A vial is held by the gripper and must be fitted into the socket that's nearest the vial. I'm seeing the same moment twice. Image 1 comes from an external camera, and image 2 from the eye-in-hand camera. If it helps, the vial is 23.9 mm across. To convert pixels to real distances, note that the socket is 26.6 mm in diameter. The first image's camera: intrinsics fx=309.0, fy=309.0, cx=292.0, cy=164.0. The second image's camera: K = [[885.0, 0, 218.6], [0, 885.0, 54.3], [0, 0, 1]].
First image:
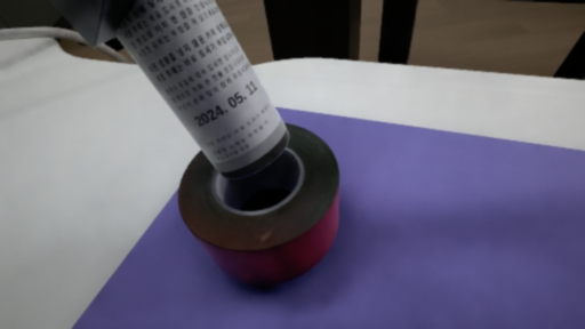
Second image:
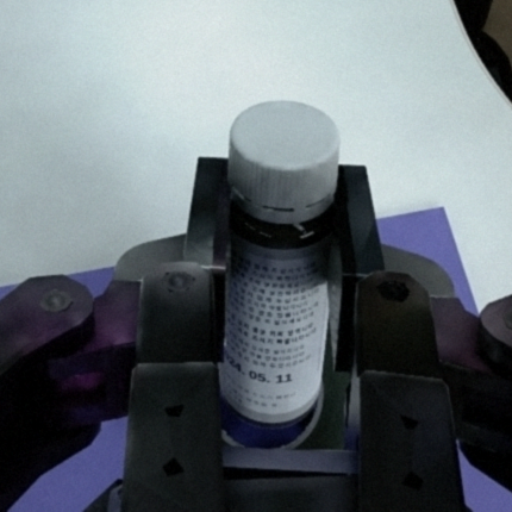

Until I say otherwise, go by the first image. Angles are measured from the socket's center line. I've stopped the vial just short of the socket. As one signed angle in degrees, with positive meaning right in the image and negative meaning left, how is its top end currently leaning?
-15.0°
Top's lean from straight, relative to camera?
21.5° away from the camera.
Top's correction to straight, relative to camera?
21.5° toward the camera.
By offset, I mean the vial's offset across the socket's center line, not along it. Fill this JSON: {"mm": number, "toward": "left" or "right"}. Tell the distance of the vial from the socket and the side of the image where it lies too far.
{"mm": 2, "toward": "right"}
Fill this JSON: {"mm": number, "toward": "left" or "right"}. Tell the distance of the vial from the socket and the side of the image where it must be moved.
{"mm": 2, "toward": "left"}
